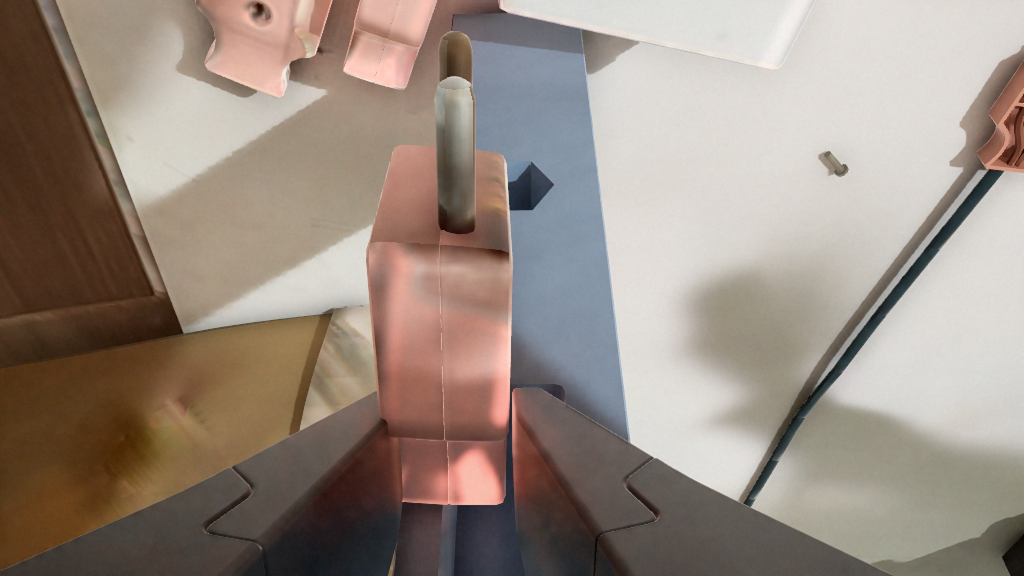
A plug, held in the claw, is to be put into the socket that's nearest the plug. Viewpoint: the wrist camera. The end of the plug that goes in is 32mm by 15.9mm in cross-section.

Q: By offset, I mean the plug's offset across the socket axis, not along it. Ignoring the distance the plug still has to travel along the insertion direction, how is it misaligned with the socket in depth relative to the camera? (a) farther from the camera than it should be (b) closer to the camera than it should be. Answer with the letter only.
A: a
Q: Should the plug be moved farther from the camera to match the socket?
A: No
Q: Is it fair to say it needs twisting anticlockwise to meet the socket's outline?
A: No
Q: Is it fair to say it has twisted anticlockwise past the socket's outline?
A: Yes
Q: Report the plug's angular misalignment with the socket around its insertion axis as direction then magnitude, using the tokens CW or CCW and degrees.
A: CCW 2
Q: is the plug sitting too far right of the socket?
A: no
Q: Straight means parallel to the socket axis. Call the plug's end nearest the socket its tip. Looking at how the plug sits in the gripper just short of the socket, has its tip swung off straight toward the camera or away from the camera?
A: Its tip has swung 15° toward the camera.
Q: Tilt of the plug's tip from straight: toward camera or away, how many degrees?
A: Toward, 15°
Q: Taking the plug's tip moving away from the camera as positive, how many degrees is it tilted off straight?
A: -15°
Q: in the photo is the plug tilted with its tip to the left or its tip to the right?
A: left
